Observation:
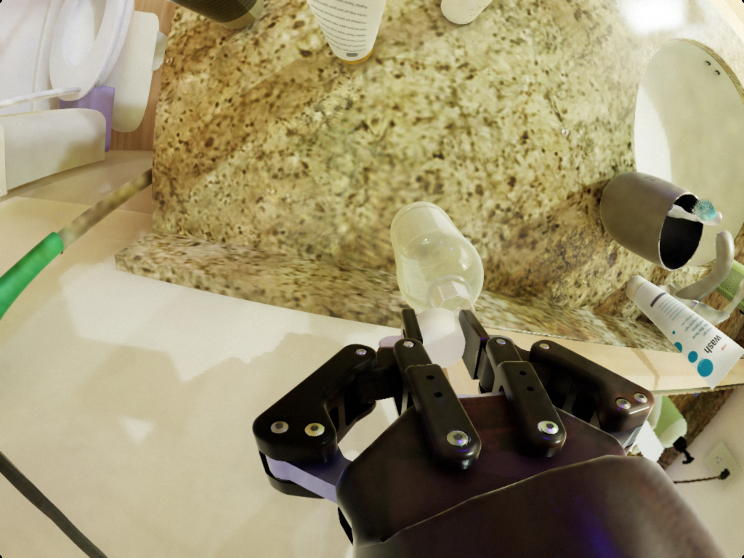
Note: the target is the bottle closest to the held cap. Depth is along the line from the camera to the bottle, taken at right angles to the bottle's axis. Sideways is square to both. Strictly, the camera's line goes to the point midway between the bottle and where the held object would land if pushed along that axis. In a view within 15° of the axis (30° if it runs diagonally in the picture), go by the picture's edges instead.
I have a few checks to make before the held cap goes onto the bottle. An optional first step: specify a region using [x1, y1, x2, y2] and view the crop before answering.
[370, 250, 490, 370]
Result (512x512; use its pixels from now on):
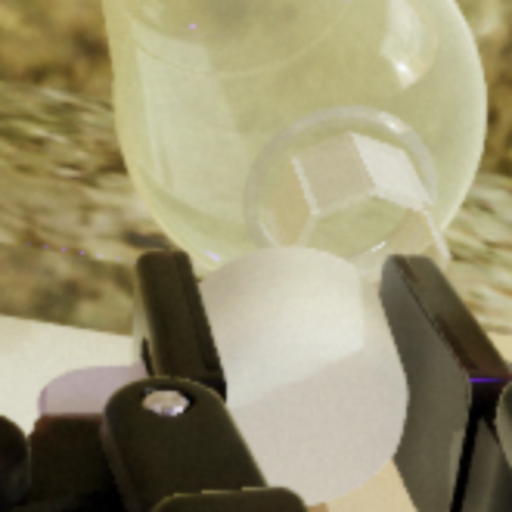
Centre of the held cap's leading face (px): (278, 337)
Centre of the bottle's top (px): (368, 263)
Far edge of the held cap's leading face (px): (307, 415)
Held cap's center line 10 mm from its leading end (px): (289, 384)
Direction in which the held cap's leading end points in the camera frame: [0.03, -0.44, 0.90]
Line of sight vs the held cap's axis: 36°
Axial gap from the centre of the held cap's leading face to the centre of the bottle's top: 4 mm
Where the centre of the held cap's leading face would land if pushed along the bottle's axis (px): (273, 318)
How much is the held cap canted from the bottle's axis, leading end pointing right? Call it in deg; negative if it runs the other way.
1
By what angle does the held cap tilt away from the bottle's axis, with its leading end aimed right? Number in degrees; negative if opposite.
1
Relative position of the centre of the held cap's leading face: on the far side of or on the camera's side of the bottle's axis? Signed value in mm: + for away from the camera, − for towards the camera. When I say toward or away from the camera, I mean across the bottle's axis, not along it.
3
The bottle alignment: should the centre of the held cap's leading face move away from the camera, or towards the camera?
Towards
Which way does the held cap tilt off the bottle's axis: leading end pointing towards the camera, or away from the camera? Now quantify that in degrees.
0°
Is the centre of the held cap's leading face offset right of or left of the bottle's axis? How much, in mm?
14 mm left
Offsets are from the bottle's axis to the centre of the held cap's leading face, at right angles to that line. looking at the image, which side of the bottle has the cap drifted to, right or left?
left
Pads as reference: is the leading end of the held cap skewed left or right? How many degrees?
1° right
